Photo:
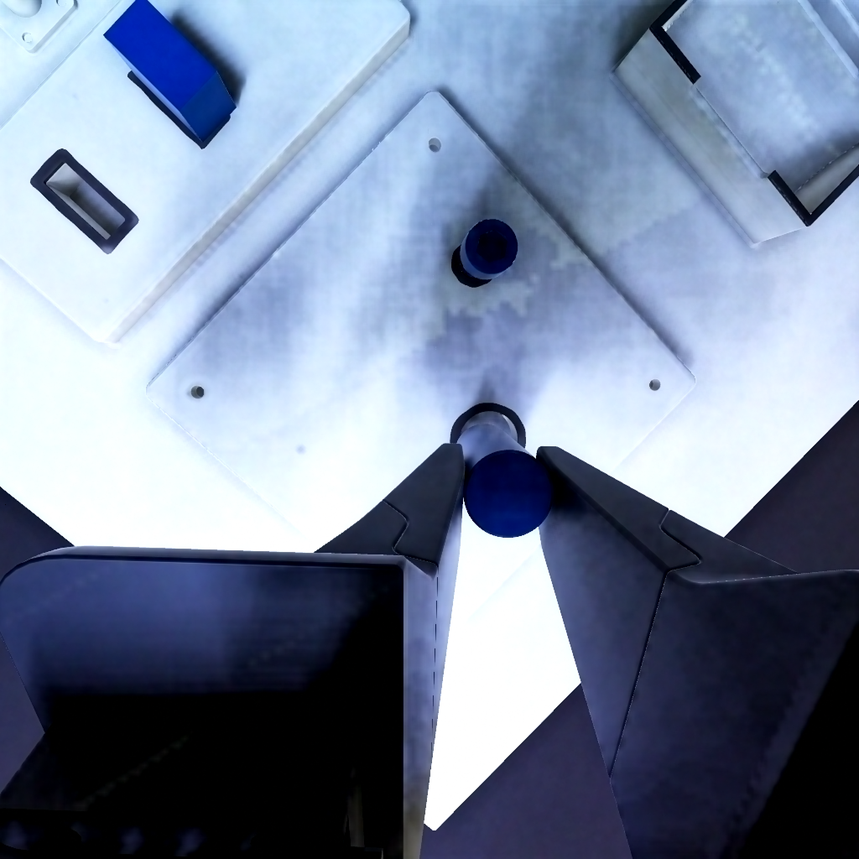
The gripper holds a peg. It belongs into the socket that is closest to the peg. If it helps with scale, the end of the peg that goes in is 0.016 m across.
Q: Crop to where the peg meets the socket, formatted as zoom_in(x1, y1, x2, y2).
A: zoom_in(430, 340, 620, 530)
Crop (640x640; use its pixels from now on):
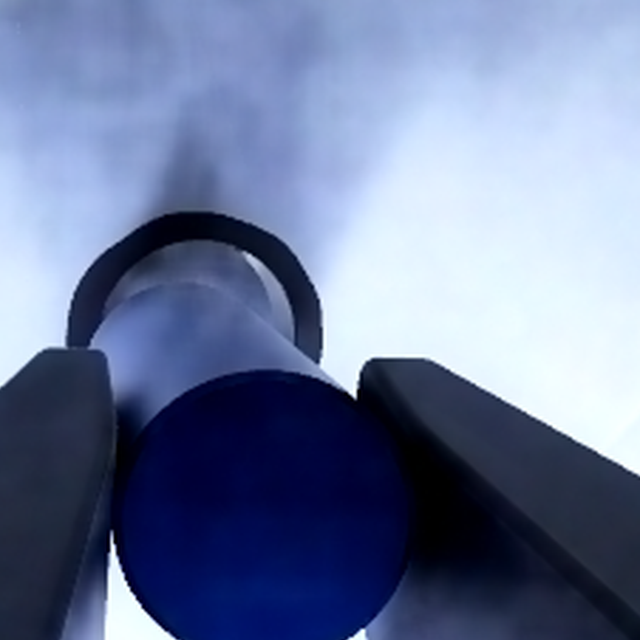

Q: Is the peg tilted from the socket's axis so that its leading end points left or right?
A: Right

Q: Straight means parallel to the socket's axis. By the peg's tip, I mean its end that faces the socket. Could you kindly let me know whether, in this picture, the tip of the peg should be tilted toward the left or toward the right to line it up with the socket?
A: The tip should be tilted toward the left.

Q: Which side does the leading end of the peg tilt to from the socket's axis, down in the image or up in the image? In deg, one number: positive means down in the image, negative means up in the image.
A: 1

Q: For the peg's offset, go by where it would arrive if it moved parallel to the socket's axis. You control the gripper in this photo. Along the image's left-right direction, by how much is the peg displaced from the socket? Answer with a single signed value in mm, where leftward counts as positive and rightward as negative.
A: +3 mm

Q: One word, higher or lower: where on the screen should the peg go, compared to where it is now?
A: higher

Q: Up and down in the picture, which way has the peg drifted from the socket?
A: Down

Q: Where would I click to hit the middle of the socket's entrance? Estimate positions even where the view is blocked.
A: x=198, y=341

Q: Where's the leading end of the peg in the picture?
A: x=181, y=379

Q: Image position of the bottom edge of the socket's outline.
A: x=196, y=441

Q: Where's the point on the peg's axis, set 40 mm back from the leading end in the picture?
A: x=238, y=481

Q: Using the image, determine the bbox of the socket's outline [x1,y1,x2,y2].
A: [98, 240, 297, 439]

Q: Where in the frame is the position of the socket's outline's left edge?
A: x=97, y=342

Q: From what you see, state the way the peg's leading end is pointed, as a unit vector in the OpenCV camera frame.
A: [0.02, -0.10, 0.99]

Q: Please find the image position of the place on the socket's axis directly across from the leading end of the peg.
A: x=212, y=350

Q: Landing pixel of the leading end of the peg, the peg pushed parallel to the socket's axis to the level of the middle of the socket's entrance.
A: x=168, y=369
